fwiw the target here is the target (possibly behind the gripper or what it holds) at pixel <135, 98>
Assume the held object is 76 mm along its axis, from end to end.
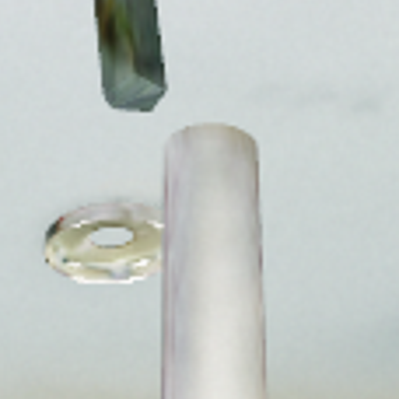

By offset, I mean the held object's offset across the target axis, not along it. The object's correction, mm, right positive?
-9.3 mm
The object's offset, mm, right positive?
9.3 mm
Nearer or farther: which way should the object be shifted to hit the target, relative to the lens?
Farther
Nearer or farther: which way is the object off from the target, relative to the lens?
Nearer
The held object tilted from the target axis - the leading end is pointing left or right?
right
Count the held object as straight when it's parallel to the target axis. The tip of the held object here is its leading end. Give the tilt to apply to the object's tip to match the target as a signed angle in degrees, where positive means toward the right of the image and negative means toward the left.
-5°
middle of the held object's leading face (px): [210, 149]
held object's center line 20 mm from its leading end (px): [212, 287]
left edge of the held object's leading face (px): [162, 150]
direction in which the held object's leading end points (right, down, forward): [0.00, -0.93, 0.35]
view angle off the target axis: 53°
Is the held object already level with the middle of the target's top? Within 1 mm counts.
no
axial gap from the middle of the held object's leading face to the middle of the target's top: 10.7 mm
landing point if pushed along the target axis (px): [202, 84]
